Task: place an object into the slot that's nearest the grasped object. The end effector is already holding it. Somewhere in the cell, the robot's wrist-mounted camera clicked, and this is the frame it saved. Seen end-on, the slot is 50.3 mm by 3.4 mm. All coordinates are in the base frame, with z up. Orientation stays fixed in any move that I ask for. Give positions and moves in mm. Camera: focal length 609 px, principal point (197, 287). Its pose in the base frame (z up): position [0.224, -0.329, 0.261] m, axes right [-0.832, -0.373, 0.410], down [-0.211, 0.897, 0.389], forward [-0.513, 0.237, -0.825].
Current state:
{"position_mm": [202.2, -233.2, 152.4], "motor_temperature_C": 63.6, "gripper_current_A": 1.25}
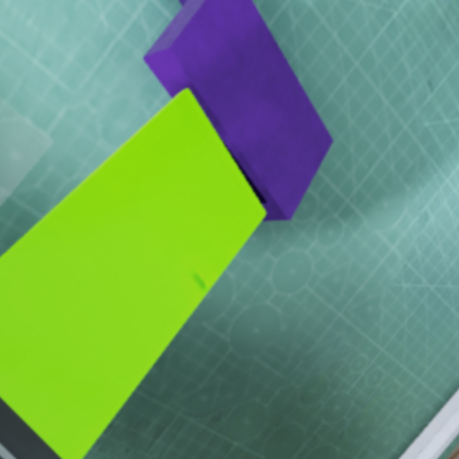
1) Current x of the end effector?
202.2 mm
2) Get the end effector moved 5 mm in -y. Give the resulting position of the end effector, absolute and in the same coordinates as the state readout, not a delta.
[202.2, -238.2, 152.4]
